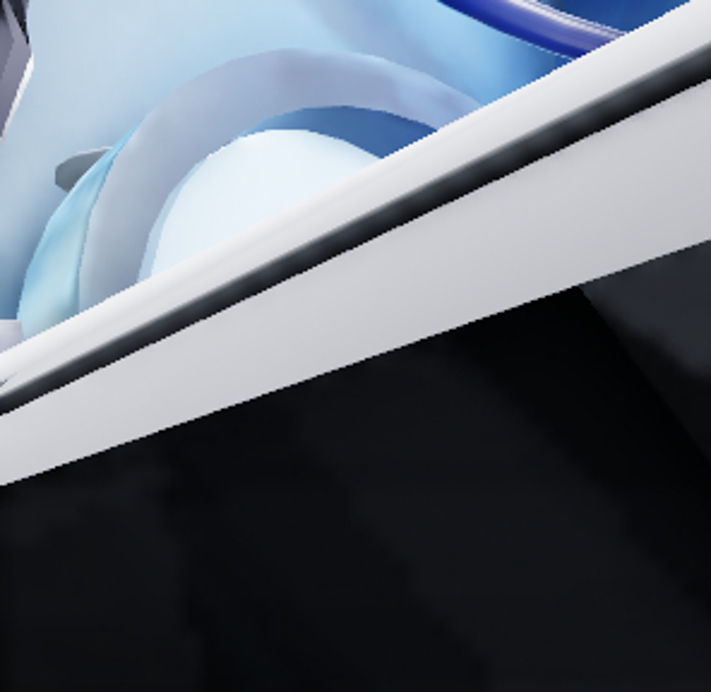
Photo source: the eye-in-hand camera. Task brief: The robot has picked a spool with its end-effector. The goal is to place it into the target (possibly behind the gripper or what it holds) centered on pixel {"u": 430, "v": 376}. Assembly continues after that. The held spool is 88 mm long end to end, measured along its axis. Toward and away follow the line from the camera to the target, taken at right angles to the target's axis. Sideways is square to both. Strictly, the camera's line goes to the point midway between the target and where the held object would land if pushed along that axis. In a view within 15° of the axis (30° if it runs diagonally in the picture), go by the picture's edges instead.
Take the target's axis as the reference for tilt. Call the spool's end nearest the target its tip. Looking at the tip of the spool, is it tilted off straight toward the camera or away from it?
Toward
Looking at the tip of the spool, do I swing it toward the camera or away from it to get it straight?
Away
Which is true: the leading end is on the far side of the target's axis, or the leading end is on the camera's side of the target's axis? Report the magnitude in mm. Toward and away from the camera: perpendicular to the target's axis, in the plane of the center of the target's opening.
21.2 mm to the camera's side
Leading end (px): (385, 428)
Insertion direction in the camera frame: [-0.68, 0.34, 0.65]
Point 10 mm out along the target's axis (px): (488, 344)
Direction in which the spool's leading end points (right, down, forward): [-0.83, 0.34, 0.44]
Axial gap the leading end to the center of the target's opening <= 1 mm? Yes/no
No
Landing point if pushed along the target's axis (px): (295, 475)
